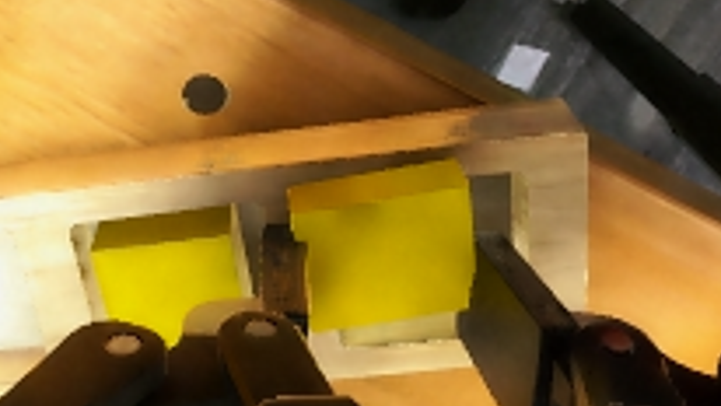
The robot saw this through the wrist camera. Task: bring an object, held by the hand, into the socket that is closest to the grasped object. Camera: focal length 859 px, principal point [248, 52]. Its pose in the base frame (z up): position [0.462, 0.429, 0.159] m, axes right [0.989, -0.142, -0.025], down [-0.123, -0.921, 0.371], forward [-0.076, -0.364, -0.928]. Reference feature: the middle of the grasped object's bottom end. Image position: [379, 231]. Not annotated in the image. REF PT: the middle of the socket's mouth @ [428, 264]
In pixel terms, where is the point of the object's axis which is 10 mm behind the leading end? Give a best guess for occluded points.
[387, 261]
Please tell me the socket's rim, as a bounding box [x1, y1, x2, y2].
[319, 169, 530, 350]
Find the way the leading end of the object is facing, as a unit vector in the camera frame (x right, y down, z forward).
[0.00, -0.34, 0.94]
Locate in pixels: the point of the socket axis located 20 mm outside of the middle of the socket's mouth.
[447, 331]
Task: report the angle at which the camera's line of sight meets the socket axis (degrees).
37
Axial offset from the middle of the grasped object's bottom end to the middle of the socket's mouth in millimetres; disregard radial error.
3.6 mm
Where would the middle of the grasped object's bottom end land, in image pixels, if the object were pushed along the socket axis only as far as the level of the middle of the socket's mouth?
[377, 220]
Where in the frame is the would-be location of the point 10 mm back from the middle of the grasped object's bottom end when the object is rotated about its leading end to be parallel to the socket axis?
[385, 262]
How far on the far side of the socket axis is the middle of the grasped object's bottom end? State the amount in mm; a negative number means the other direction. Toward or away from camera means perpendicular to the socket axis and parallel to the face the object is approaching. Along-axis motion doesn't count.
-12.4
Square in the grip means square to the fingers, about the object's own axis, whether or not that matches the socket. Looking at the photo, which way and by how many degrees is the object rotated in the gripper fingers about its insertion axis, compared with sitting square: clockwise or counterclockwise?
counterclockwise, 14°
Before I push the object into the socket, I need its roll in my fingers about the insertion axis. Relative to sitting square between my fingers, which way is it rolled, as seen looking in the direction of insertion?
Counterclockwise
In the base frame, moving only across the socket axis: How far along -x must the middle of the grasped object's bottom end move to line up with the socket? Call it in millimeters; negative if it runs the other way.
-9.2
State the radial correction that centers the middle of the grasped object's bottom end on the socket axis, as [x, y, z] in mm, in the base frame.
[9.2, -11.3, 0.0]
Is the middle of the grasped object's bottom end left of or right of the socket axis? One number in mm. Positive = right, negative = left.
-7.7
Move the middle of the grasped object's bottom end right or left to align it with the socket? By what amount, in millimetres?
7.7 mm right
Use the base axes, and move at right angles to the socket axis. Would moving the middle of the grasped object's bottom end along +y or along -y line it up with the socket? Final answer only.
-y
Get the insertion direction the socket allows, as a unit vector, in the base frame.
[0.00, 0.00, -1.00]
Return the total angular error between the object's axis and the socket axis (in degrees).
2
